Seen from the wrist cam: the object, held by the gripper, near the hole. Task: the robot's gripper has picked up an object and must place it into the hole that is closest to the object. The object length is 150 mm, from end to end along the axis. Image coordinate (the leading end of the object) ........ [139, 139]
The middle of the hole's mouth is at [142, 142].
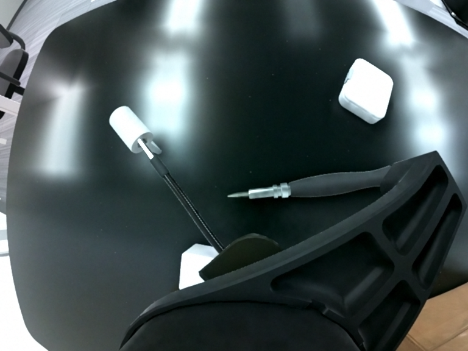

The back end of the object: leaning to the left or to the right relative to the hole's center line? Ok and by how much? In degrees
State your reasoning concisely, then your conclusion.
Leading end at [139, 139]
50 mm back along its center line: [178, 192]
If it were straight, that would be at [183, 188]
The difference has a component of 6.5 px to the left
At about 1.56 px/mm, that's 6.5 / 1.56 = 4.2 mm
Its back end leans asin(4.2 / 50) = 5° that way, so its leading end points to the right
So: 5 deg left
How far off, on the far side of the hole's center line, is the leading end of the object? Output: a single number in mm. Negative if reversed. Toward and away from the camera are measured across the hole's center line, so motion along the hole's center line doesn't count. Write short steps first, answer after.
Leading end at [139, 139], hole at [142, 142]
Gap along the axis ≈ 0.5 mm
Pushed straight in, it lands at [138, 139]
Its miss has a component of 5.5 px nearer to the camera
Scale that way ≈ 0.71 px/mm
Offset = 5.5 / 0.71 = 7.7 mm
So: -7.7
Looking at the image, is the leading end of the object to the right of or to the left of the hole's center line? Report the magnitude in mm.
0.2 mm left
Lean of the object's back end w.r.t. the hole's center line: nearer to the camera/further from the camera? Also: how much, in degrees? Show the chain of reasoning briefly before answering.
If it were straight, the object would be seen about 57° from end-on
It's seen about 55° from end-on
Its back end leans 57 - 55 = 2° nearer to the camera, so its leading end points further from the camera
So: 2 deg nearer
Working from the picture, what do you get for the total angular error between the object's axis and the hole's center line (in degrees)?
5
